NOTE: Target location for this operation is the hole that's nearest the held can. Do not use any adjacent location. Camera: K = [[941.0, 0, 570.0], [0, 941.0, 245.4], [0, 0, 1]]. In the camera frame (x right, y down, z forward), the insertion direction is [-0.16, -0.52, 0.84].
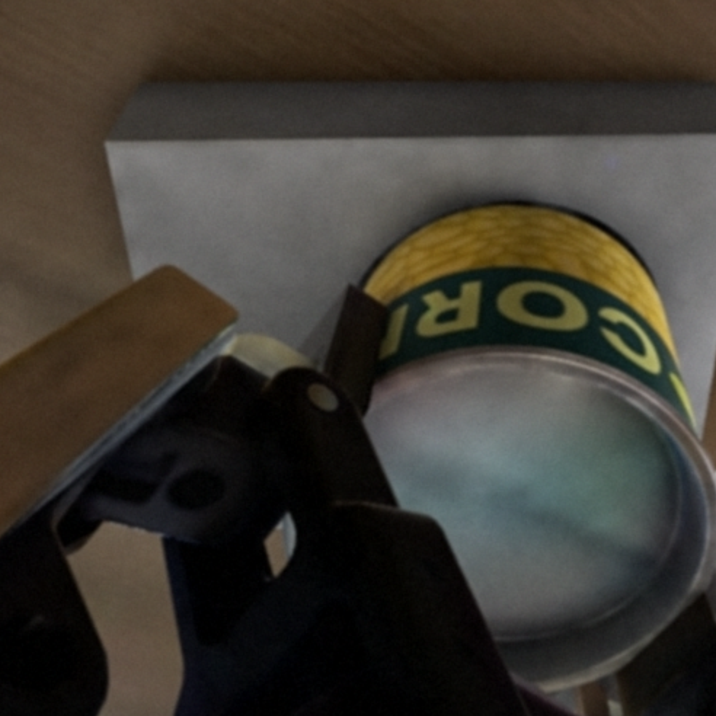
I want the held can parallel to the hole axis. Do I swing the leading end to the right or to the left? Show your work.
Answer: Leading end at [511, 349]
50 mm back along its center line: [506, 514]
If it were straight, that would be at [545, 541]
The difference has a component of 33.5 px to the left
At about 6.37 px/mm, that's 33.5 / 6.37 = 5.3 mm
Its back end leans asin(5.3 / 50) = 6° that way, so its leading end points to the right
Answer: Left
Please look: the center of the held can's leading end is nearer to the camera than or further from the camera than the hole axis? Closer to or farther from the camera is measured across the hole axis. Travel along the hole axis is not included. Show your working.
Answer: Leading end at [511, 349], hole at [506, 340]
Gap along the axis ≈ 7.1 mm
Pushed straight in, it lands at [507, 329]
Its miss has a component of 10.7 px nearer to the camera
Scale that way ≈ 3.78 px/mm
Offset = 10.7 / 3.78 = 2.8 mm
Answer: Nearer
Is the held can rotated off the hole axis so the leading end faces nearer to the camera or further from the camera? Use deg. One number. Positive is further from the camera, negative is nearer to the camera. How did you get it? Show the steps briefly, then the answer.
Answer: Leading end at [511, 349]
50 mm back along its center line: [506, 514]
If it were straight, that would be at [545, 541]
The difference has a component of 30.1 px nearer to the camera
At about 4.37 px/mm, that's 30.1 / 4.37 = 6.9 mm
Its back end leans asin(6.9 / 50) = 8° that way, so its leading end points further from the camera
Answer: 8
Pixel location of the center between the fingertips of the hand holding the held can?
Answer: [497, 425]
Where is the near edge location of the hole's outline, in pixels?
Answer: [481, 202]
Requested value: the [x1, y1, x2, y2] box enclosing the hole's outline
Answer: [342, 199, 660, 458]
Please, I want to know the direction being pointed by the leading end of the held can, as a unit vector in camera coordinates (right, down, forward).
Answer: [-0.04, -0.41, 0.91]
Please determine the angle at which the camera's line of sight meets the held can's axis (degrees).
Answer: 31°
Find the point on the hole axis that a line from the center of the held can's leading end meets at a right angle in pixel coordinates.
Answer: [509, 361]
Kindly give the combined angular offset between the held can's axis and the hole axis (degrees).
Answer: 10°
